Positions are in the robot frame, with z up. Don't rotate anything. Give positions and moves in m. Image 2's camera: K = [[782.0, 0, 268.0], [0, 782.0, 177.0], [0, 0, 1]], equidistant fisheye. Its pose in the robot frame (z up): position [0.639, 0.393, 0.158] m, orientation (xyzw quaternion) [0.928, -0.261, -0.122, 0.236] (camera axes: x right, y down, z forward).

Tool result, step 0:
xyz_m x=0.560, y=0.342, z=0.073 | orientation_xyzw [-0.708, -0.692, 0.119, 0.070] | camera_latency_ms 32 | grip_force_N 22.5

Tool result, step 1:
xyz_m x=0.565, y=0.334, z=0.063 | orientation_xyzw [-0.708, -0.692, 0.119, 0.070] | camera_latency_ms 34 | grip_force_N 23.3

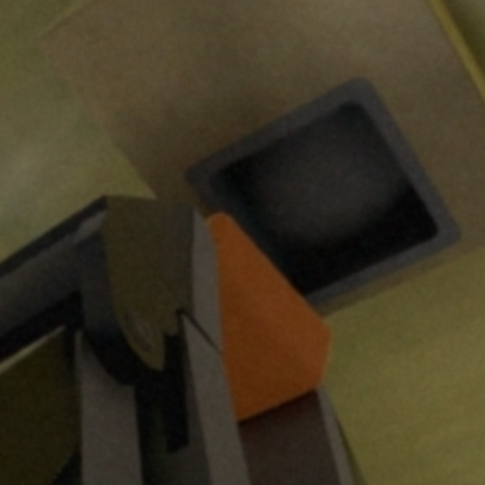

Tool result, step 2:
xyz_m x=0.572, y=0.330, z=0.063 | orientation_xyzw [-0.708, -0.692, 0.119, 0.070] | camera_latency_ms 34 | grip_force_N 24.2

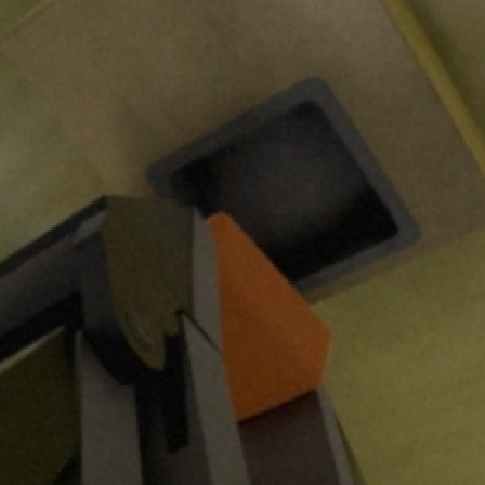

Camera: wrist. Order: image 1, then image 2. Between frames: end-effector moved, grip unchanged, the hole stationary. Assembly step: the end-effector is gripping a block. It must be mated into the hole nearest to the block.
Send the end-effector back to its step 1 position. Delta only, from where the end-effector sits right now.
x=-0.007, y=0.004, z=0.000
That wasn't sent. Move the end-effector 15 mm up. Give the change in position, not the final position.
x=0.000, y=0.000, z=0.015
